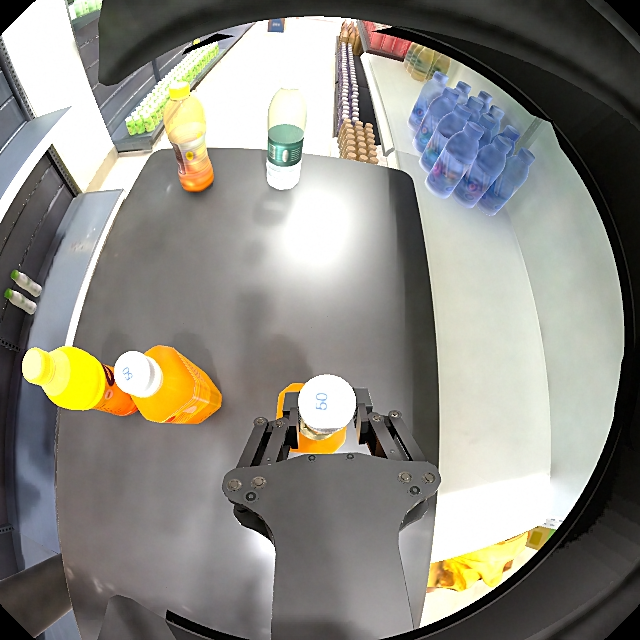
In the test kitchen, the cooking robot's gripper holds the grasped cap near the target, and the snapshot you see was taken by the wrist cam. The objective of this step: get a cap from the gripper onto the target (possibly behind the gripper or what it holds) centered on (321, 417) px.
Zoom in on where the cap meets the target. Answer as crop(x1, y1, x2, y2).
crop(280, 360, 380, 460)
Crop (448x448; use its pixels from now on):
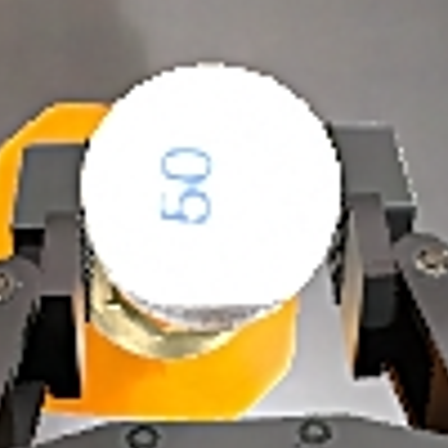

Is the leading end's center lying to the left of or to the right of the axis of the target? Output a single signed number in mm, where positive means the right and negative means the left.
-0.9

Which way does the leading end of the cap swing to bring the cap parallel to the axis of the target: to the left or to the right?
left

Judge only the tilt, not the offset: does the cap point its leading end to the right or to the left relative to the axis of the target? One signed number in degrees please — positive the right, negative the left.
9

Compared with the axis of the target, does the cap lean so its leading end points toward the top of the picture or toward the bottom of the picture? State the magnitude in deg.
down, 6 deg

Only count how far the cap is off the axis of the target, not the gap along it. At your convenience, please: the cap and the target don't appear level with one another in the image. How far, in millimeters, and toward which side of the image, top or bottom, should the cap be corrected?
Toward the bottom, 5.7 mm

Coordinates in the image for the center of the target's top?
(187, 258)

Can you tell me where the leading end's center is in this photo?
(208, 213)

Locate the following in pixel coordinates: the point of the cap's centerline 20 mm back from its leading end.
(210, 188)

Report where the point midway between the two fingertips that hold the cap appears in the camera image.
(207, 170)

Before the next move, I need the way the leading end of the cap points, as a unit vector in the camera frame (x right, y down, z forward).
[0.01, 0.44, 0.90]

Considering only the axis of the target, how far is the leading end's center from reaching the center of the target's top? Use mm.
Can't tell exactly from nearly end-on: roughly 10 to 31 mm. A look from the side would settle it.

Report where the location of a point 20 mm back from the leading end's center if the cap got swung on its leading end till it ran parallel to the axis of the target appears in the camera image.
(236, 204)

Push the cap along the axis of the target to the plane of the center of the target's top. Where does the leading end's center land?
(181, 221)
